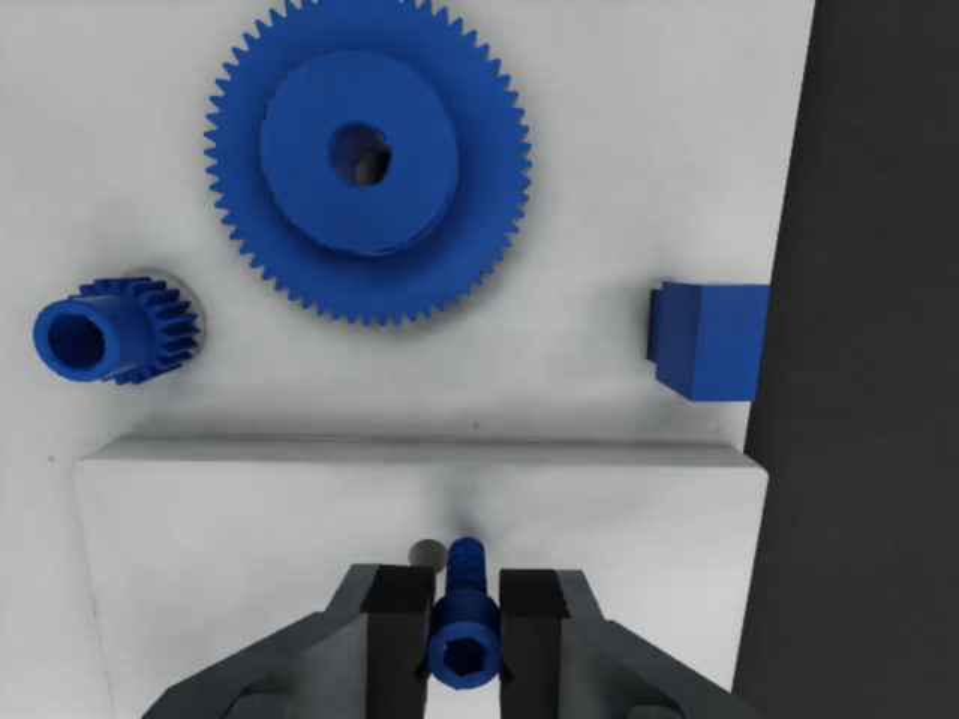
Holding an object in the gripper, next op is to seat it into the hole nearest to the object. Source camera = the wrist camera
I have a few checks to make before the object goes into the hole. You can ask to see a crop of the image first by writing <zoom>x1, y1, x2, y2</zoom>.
<zoom>360, 450, 580, 670</zoom>
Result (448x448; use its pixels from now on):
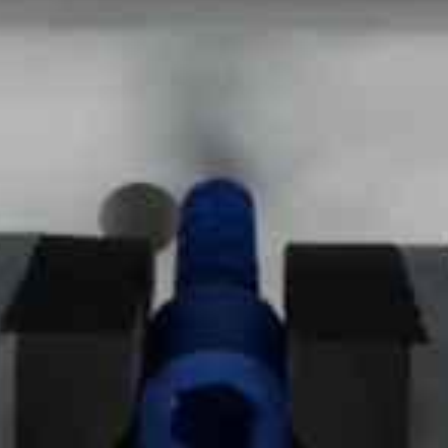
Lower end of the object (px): [217, 209]
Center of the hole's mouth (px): [140, 220]
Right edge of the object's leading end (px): [255, 211]
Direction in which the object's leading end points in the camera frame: [-0.02, -0.17, 0.99]
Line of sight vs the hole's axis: 36°
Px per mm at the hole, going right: 9.1
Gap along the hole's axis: 2.5 mm
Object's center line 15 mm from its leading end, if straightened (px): [217, 311]
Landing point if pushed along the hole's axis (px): [217, 195]
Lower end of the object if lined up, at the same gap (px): [138, 234]
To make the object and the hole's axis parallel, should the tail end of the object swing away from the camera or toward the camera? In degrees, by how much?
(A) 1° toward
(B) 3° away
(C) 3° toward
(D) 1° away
B
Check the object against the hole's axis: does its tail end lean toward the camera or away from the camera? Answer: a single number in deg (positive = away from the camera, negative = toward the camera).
-3
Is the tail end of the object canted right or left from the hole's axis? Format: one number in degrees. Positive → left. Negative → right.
1
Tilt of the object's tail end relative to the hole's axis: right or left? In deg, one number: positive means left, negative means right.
1
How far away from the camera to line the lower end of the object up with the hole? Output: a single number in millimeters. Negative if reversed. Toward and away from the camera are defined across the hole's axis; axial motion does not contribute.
3.4
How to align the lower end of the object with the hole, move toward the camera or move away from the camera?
Away
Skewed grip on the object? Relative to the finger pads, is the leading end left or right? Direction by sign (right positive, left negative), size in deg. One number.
-2
